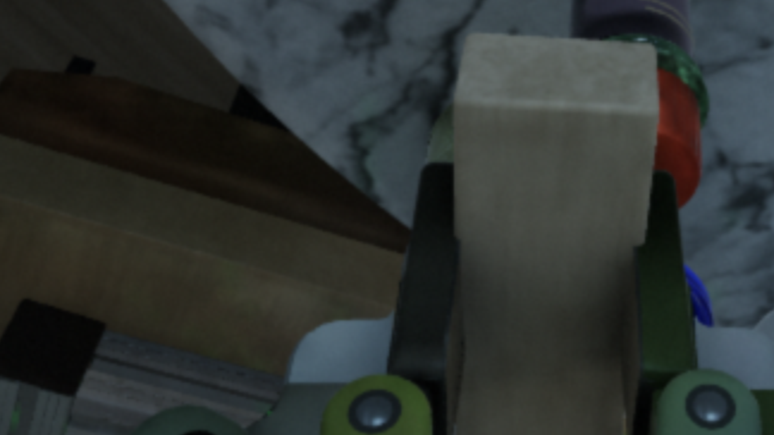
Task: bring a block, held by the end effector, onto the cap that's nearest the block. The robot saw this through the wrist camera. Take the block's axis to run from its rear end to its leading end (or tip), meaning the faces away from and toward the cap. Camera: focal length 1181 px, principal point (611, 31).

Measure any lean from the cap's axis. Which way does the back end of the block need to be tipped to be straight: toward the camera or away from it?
The back end needs to be tipped away from the camera.
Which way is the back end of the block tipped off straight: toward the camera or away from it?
The back end is tipped toward the camera.
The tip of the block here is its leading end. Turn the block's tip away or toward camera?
toward
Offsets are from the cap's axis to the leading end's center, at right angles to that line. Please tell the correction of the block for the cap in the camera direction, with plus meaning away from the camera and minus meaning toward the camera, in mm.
+7.8 mm
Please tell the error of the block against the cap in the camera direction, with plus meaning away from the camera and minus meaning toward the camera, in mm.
-7.8 mm
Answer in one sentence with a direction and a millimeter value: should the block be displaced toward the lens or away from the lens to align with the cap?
It should be displaced 7.8 mm away from the lens.
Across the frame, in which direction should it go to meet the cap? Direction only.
right
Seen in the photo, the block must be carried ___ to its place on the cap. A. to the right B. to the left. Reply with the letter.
A
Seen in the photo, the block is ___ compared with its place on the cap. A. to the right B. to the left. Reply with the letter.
B
